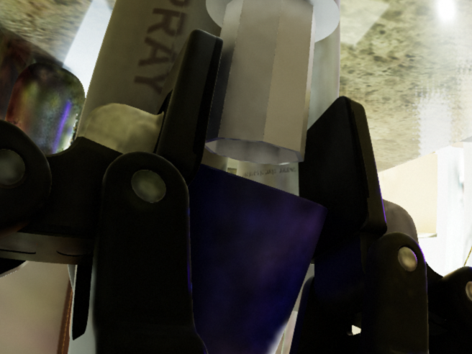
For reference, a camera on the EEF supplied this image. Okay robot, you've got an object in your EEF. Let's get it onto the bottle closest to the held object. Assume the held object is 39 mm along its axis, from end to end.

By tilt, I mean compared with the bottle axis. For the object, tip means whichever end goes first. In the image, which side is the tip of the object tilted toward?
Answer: Right
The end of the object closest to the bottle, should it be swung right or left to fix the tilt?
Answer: It should be swung left.
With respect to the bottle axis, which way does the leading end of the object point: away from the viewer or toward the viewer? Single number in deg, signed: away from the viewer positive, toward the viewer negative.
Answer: -4
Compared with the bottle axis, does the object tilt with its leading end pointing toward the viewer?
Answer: yes
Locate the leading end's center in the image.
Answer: x=249, y=185
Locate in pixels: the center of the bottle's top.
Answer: x=251, y=152
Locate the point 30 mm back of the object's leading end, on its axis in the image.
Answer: x=203, y=311
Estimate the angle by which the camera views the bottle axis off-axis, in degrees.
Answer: 78°
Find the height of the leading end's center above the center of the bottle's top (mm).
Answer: 7 mm
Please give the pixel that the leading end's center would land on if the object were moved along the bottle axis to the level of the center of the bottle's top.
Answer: x=253, y=152
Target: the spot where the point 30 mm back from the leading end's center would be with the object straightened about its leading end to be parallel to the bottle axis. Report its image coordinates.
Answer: x=228, y=320
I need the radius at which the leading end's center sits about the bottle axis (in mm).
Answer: 1 mm
